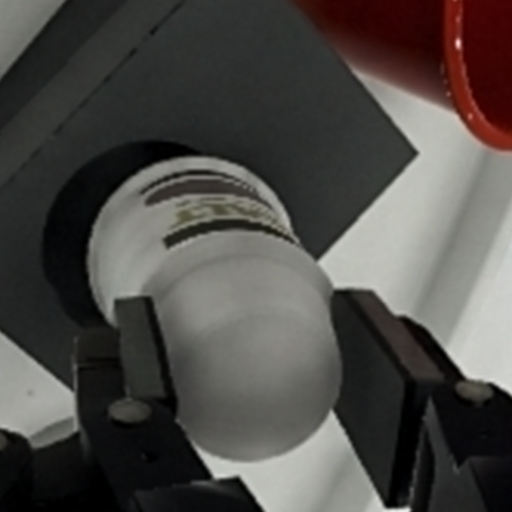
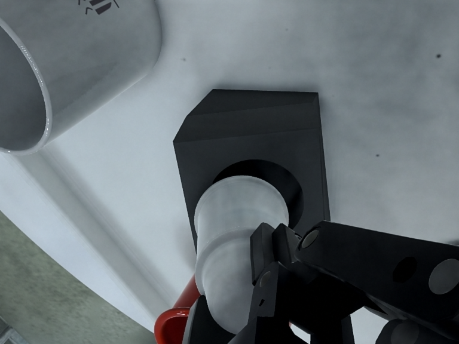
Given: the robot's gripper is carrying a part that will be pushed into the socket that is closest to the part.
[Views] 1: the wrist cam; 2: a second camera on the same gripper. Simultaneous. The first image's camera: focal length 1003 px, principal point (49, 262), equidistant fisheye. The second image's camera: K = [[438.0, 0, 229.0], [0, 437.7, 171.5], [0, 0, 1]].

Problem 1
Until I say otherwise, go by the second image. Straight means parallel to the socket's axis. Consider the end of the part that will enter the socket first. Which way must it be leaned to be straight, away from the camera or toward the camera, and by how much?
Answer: Toward the camera, 7°
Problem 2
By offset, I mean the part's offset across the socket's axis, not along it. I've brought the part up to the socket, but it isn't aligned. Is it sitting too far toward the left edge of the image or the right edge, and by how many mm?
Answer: The left edge, 6.2 mm
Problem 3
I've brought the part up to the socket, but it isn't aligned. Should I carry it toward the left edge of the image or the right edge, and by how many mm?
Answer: The right edge, 6.2 mm
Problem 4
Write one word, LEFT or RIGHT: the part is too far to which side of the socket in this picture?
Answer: LEFT
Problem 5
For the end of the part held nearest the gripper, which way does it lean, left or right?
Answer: right
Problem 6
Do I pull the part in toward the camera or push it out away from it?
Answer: Pull it in toward the camera, 6.2 mm.
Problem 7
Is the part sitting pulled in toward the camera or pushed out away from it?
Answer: Pushed out away from the camera, 6.2 mm.
